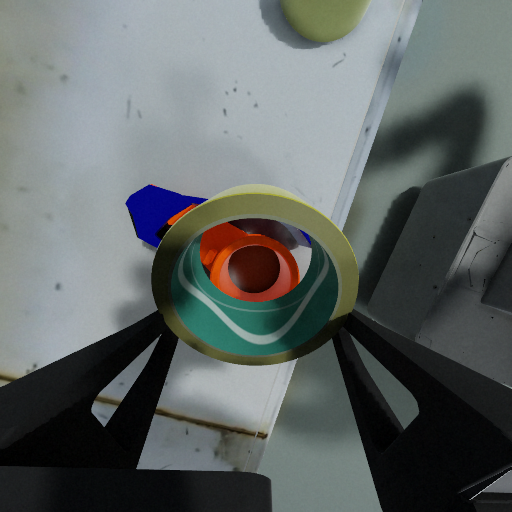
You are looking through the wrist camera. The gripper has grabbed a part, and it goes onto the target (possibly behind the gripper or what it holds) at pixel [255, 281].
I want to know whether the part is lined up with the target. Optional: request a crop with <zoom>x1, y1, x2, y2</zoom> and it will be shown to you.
<zoom>90, 120, 380, 410</zoom>
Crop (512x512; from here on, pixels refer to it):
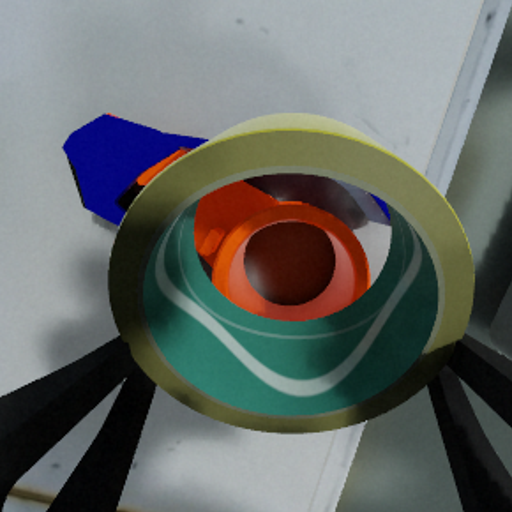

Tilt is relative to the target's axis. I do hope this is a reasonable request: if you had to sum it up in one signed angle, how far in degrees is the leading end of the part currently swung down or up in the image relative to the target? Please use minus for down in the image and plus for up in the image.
+18°

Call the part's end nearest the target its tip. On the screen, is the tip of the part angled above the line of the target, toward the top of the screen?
Yes

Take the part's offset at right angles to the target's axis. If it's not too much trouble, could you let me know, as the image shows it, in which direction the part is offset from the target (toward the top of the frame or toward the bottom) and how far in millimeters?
Toward the top of the frame, 22.6 mm

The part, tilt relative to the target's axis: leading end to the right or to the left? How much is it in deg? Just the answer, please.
2° right

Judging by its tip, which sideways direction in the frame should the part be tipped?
Left
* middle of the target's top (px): [291, 284]
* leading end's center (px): [292, 242]
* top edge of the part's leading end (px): [291, 112]
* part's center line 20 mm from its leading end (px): [291, 268]
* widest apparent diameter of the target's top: 158 px
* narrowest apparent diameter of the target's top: 153 px
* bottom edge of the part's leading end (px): [292, 337]
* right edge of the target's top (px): [370, 283]
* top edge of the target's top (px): [291, 204]
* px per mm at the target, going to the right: 2.1
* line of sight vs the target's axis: 15°

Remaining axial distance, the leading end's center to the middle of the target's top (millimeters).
Can't tell exactly from nearly end-on: about 12 to 28 mm. A side view would help.
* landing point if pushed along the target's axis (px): [291, 236]
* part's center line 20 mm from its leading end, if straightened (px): [293, 250]
